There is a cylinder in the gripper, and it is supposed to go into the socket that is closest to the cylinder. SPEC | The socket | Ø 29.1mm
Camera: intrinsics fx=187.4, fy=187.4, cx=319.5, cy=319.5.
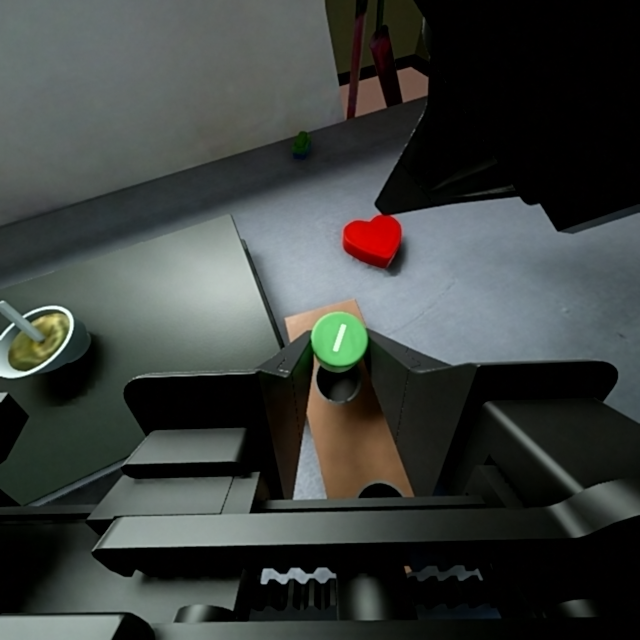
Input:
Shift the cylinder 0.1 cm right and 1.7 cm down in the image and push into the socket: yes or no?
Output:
Yes. It's already straight, so go ahead.
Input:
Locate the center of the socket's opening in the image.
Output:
(338, 378)
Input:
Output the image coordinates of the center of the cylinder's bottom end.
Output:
(336, 349)
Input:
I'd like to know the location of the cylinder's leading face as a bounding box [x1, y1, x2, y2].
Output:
[314, 328, 359, 372]
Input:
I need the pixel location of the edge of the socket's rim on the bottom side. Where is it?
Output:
(339, 402)
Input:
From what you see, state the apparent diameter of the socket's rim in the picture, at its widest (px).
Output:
47 px
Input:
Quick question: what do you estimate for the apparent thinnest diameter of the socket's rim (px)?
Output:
45 px
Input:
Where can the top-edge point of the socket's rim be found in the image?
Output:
(337, 355)
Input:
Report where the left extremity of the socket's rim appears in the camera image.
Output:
(316, 378)
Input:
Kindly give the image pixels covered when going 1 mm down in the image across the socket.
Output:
1.6
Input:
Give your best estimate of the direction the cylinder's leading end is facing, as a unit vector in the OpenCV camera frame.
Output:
[0.03, 0.36, 0.93]
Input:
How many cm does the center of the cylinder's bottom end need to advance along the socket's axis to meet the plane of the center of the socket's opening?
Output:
Unclear from nearly end-on: probably 0.7 to 2.1 cm. A look from the side would settle it.
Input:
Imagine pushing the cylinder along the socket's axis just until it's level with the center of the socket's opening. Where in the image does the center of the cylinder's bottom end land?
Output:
(336, 352)
